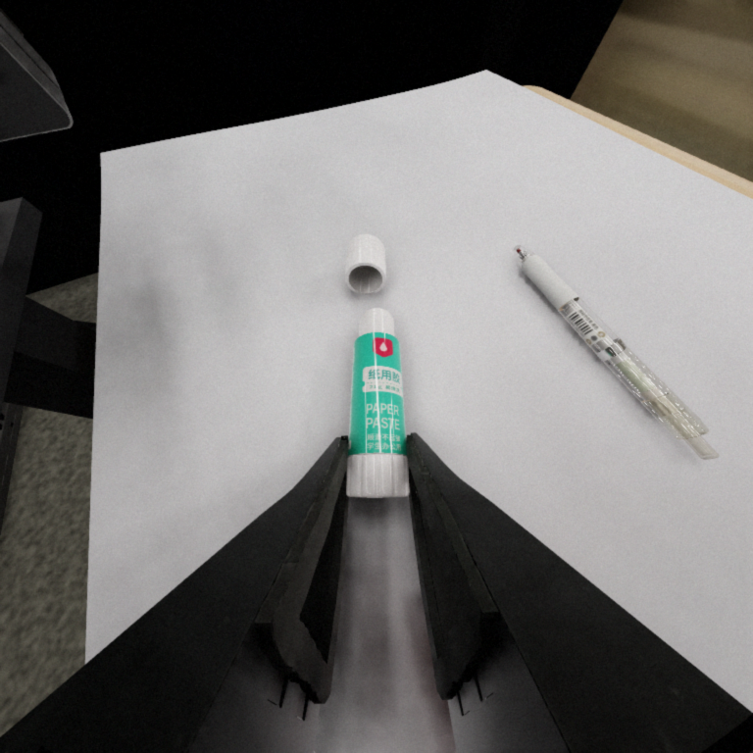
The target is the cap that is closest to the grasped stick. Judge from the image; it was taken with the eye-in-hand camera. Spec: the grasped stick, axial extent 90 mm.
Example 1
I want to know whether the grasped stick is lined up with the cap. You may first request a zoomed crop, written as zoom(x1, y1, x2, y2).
zoom(230, 200, 500, 470)
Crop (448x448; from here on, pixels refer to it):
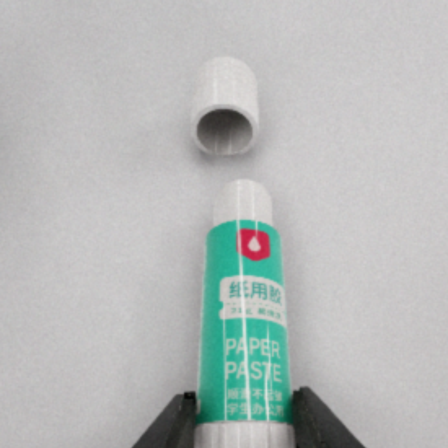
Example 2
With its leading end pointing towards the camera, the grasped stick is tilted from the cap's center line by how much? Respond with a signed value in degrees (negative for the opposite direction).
-3
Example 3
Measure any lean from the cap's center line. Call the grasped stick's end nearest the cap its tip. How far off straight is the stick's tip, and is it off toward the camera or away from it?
3°, away from the camera
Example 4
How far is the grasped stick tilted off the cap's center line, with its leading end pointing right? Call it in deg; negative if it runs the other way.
0
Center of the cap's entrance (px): (224,133)
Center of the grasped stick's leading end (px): (242,197)
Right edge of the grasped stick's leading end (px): (268,197)
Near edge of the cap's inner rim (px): (224,108)
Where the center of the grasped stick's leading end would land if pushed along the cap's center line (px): (242,137)
